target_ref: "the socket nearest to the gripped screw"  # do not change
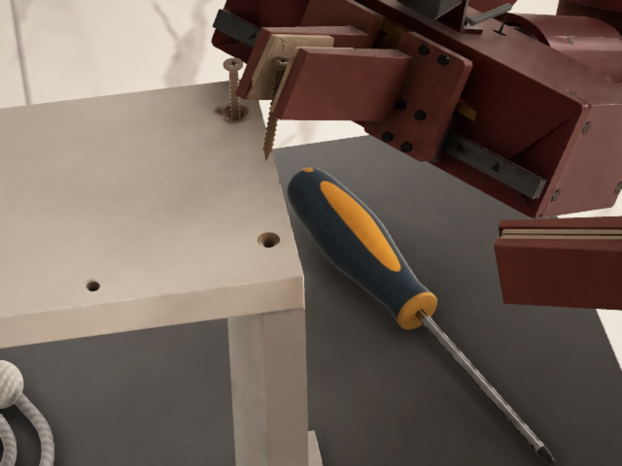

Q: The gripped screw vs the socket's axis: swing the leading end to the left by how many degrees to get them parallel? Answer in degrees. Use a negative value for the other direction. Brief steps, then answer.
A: Leading end at (265, 161)
30 mm back along its center line: (279, 79)
If it were straight, that would be at (262, 89)
The difference has a component of 17.3 px to the right
At about 3.16 px/mm, that's 17.3 / 3.16 = 5.5 mm
Its back end leans asin(5.5 / 30) = 11° that way, so its leading end points to the left
Answer: -11
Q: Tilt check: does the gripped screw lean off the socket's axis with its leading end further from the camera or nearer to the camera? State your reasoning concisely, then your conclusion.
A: If it were straight, the gripped screw would be seen about 50° from end-on
It's seen about 62° from end-on
Its back end leans 62 - 50 = 12° further from the camera, so its leading end points nearer to the camera
Answer: Nearer
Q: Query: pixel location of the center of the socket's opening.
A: (268, 239)
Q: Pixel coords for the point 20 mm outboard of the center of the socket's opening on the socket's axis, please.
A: (266, 195)
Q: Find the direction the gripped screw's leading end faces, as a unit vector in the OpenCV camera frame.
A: [-0.16, 0.86, 0.49]
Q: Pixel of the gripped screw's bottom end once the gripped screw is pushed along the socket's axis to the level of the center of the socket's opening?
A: (268, 241)
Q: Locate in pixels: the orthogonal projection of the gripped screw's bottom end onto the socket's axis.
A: (265, 160)
